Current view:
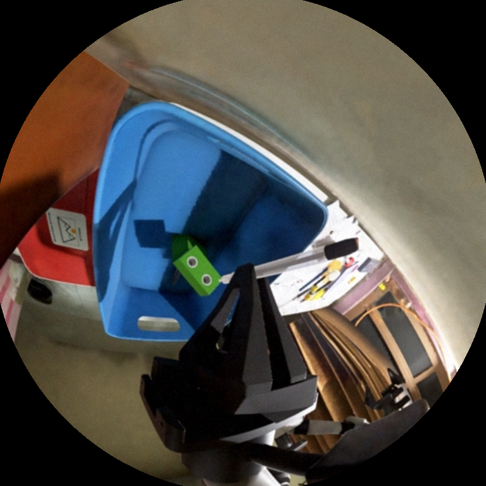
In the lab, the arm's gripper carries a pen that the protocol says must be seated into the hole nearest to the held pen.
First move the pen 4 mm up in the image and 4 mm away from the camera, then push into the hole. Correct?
Yes. It's already straight, so go ahead.

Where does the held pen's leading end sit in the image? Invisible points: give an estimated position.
[219, 280]

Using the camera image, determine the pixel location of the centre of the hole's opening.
[206, 279]

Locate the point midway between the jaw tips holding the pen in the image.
[250, 267]

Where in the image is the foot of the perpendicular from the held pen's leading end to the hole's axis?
[221, 275]

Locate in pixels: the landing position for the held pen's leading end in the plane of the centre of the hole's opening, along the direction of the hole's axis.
[204, 284]
